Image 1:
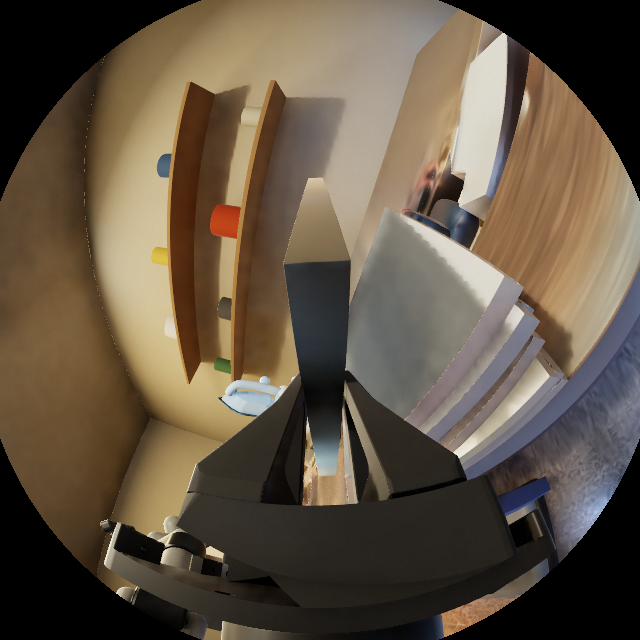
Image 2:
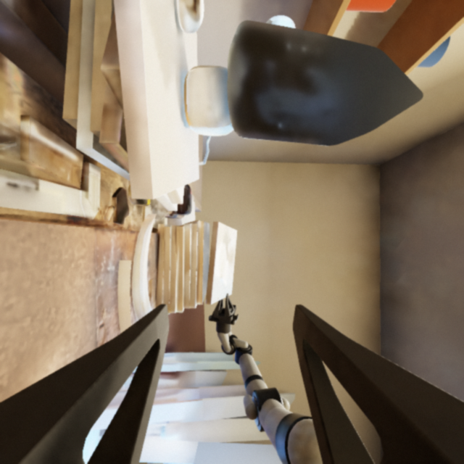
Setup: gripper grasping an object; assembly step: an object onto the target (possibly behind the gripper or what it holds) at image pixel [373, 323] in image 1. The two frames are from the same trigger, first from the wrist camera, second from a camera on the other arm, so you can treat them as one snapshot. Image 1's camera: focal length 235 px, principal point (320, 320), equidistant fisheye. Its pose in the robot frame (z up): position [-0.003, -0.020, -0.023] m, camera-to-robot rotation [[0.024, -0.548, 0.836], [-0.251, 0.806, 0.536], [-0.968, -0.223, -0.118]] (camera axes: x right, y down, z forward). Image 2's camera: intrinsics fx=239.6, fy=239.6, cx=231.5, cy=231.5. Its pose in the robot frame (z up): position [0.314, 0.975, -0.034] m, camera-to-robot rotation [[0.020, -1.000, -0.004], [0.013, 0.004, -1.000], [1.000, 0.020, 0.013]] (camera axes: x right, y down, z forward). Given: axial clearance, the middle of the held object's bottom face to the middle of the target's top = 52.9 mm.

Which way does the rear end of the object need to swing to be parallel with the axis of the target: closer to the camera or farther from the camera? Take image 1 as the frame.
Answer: Closer

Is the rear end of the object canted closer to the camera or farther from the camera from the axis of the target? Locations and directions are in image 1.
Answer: Farther

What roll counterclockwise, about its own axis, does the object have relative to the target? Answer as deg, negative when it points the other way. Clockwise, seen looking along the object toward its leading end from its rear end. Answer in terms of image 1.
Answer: -6

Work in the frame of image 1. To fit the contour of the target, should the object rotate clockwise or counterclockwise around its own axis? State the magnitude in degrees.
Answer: Counterclockwise, 6°

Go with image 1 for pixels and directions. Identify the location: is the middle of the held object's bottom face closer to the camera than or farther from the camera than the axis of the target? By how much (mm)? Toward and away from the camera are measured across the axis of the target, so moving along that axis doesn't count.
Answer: Unclear from this view: probably between 17.0 mm closer and 2.0 mm closer. A closer look or another angle would help.

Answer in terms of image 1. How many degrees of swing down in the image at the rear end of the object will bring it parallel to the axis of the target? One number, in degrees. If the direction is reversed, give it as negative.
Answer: -16

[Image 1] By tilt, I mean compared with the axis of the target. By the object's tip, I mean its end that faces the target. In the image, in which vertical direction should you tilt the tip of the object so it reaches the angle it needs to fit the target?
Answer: Down
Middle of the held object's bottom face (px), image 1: (330, 313)
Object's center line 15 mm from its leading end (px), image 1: (315, 313)
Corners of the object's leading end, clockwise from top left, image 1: (322, 177), (351, 260), (336, 475), (327, 321)
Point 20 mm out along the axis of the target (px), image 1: (357, 319)
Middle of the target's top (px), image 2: (206, 258)
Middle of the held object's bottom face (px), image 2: (221, 261)
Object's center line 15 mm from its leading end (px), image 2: (225, 262)
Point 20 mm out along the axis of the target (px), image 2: (212, 258)
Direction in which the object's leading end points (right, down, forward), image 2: [-0.96, -0.06, 0.28]
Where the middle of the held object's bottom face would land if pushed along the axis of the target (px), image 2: (206, 261)
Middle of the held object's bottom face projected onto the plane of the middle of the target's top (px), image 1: (377, 324)
